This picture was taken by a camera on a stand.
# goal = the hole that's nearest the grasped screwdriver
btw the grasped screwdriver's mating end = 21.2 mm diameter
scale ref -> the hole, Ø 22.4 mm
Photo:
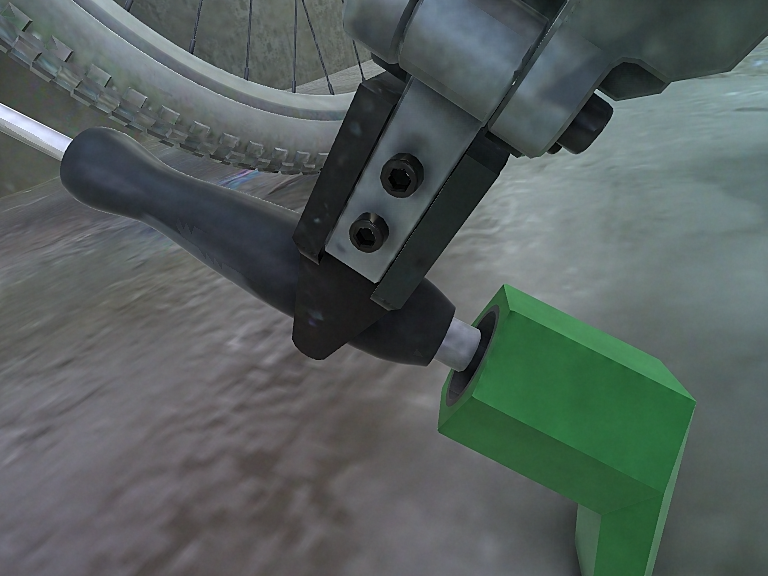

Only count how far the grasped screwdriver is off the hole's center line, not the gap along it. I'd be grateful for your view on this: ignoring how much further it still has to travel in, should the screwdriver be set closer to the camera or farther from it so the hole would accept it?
farther

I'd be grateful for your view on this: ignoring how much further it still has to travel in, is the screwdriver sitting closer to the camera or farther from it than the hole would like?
closer

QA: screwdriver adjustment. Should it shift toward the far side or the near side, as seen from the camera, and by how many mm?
Far side, 3.9 mm
